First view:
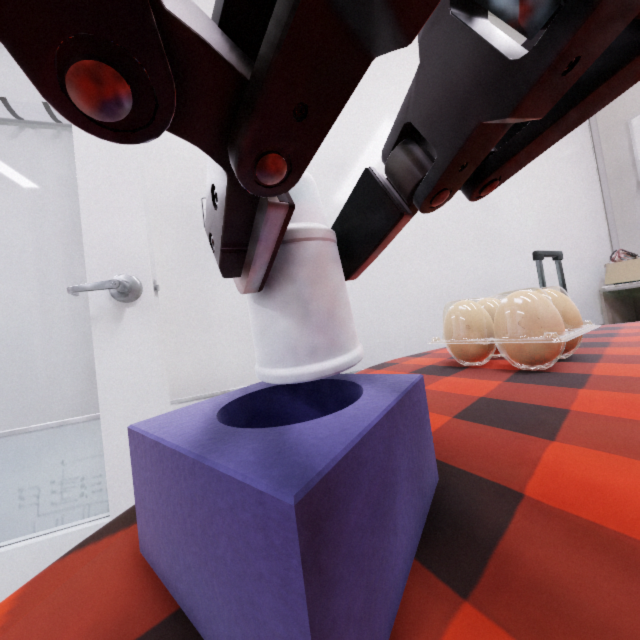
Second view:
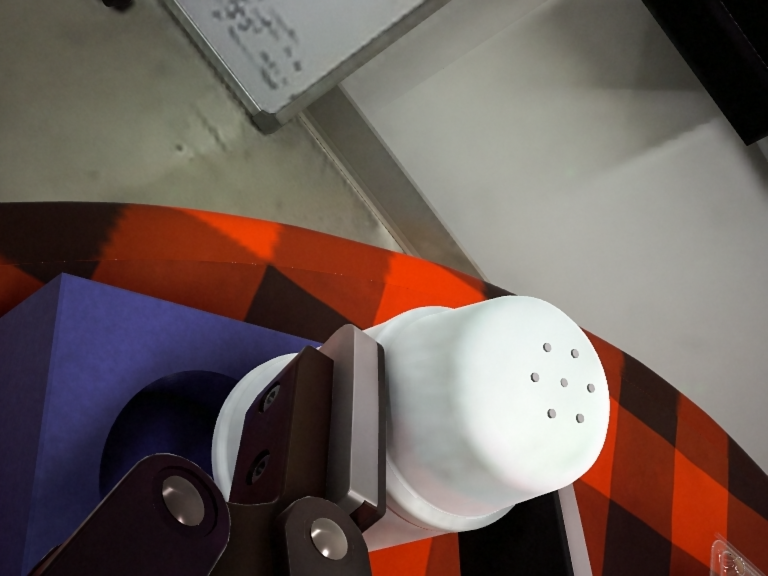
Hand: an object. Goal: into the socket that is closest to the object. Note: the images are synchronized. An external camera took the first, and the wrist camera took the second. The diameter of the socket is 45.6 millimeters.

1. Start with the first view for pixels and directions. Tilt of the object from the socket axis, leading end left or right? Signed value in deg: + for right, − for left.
3

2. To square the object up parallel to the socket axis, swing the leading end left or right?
left

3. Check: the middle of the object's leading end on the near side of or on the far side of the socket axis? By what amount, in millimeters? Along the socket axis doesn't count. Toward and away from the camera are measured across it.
far side, 17.5 mm

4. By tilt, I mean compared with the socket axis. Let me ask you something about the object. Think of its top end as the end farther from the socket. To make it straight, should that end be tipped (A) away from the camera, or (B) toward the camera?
A

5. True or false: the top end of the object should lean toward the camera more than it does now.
False
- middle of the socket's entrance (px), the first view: (292, 396)
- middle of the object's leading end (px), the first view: (310, 362)
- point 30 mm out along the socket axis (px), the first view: (281, 305)
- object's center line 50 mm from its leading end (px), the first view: (287, 236)
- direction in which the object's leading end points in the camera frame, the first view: [0.18, 0.98, 0.10]
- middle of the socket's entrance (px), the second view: (209, 483)
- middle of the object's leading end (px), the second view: (308, 458)
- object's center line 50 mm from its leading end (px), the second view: (462, 413)
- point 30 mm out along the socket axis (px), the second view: (303, 456)
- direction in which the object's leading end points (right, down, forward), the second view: [-0.56, 0.29, 0.77]
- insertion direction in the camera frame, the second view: [-0.67, 0.30, 0.68]
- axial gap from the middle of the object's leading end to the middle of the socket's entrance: 7.5 mm
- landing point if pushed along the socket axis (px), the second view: (286, 464)
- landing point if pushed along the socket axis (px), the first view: (313, 381)
